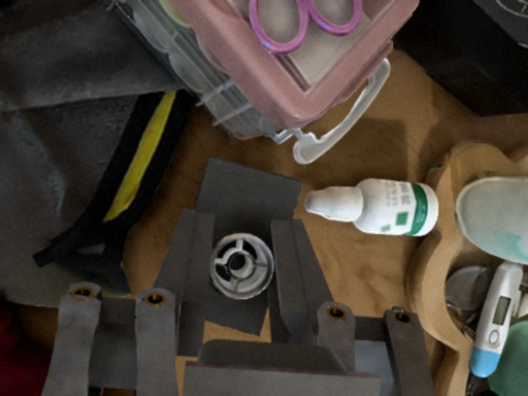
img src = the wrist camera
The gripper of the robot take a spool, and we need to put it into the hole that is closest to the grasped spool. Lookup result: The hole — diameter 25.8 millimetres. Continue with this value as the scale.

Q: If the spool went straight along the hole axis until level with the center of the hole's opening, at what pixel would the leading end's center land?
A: [236, 259]
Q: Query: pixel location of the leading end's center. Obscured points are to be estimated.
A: [235, 260]
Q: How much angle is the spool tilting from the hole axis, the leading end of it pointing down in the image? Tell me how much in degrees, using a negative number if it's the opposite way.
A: 2
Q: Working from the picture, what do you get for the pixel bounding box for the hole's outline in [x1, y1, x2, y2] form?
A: [204, 239, 262, 297]
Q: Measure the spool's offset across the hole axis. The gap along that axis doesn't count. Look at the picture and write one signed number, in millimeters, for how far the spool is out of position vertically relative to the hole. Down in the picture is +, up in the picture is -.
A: -4 mm
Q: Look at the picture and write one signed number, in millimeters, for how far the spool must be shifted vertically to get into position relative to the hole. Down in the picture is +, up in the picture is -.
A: +4 mm
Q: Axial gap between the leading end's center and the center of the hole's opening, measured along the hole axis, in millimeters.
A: Unclear from nearly end-on: probably 0 to 14 mm. A side view would help.
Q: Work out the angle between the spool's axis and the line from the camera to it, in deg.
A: 5
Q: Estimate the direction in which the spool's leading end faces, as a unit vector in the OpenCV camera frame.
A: [-0.12, 0.06, 0.99]
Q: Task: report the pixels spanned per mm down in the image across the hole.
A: 2.3
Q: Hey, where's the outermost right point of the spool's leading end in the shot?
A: [264, 260]
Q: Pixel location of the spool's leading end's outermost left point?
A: [206, 260]
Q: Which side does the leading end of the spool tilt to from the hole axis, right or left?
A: left
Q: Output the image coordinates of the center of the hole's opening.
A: [233, 268]
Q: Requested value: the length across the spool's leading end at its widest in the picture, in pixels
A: 58
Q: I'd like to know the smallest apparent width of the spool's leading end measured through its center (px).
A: 57
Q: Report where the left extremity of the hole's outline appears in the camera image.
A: [204, 268]
